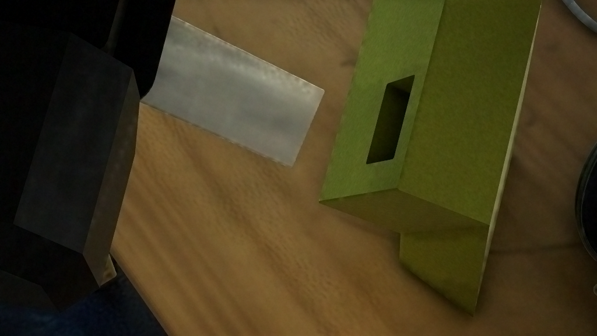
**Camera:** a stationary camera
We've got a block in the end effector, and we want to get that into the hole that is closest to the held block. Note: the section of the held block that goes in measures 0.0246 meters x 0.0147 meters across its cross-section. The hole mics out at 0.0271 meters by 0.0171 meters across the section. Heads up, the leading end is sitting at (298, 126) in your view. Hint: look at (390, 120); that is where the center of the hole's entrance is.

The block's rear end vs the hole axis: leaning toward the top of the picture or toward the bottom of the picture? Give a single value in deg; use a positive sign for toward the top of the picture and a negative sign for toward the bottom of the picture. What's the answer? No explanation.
+3
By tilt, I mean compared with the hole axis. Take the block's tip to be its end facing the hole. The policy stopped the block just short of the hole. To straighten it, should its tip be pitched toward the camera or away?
Its tip should be pitched toward the camera.
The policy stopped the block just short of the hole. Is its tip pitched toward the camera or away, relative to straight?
Its tip is pitched away from the camera.
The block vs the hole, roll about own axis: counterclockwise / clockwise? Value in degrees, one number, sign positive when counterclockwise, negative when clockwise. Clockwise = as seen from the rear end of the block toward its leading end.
-14
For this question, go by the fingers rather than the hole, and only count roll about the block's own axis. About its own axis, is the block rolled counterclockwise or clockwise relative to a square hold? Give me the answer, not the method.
Clockwise
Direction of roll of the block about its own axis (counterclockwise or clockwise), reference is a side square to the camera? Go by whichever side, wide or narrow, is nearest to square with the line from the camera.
Counterclockwise
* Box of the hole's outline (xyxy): [365, 73, 415, 164]
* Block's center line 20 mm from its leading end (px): (241, 99)
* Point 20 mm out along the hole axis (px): (333, 96)
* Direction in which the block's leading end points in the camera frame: [0.81, 0.36, 0.46]
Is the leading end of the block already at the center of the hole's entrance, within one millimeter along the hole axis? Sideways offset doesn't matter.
No
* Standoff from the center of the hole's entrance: 27 mm
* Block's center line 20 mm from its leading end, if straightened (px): (237, 101)
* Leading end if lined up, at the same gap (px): (313, 87)
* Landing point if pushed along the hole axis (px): (375, 157)
